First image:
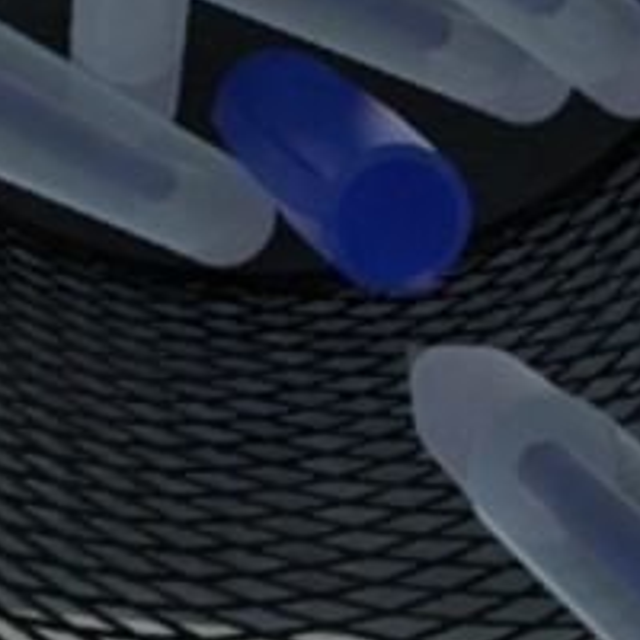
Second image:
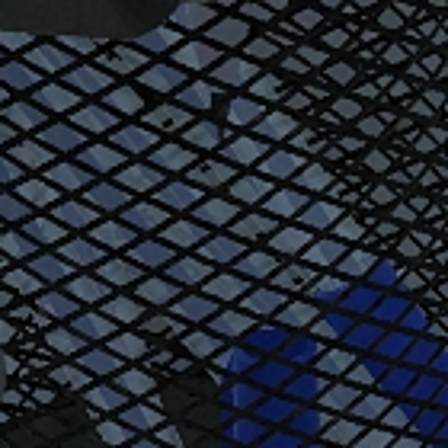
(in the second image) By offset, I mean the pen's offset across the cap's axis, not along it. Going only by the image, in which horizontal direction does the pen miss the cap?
Leftward
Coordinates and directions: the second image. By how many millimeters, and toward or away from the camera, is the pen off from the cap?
2.5 mm toward the camera.
